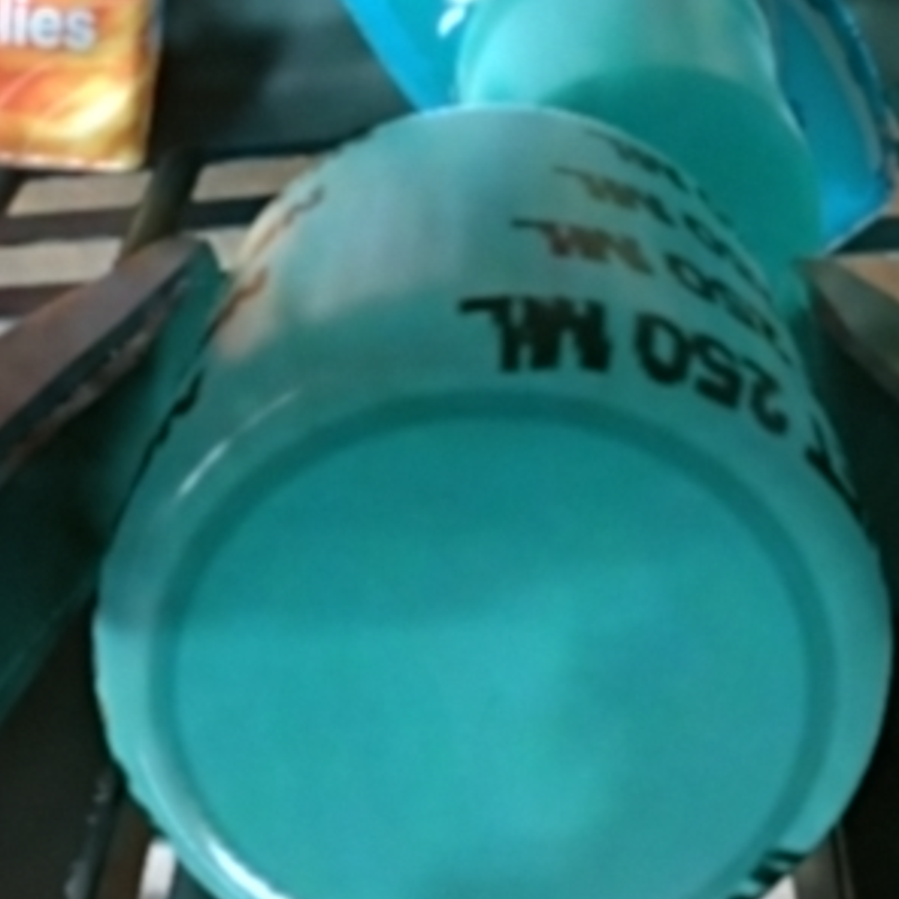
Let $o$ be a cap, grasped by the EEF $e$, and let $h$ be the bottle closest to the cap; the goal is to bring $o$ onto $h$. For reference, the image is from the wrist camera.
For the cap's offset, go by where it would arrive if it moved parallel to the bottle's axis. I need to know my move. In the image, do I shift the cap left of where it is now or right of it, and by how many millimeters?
Right of it, 10 mm

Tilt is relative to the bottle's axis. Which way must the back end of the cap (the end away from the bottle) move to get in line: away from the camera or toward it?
Away from the camera

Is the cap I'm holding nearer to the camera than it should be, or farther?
It's farther than it should be.
